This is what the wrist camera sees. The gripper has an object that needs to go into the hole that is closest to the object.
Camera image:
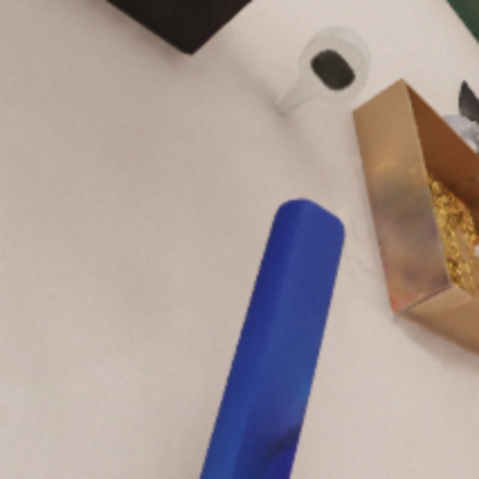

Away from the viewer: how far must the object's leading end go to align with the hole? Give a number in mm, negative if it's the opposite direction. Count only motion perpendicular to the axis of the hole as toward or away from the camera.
7
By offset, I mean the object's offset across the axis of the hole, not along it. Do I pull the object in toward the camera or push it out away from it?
Push it out away from the camera, 7 mm.
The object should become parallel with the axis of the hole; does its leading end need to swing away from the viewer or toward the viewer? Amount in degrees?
27 deg away
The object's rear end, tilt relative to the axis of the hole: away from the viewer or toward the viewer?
Away
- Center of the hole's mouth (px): x=332, y=70
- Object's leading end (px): x=314, y=207
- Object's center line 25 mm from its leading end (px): x=292, y=294
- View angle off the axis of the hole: 21 deg
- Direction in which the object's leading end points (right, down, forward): [0.21, -0.79, 0.58]
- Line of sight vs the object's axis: 62 deg
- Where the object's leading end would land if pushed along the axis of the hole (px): x=355, y=63
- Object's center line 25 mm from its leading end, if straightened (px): x=296, y=268
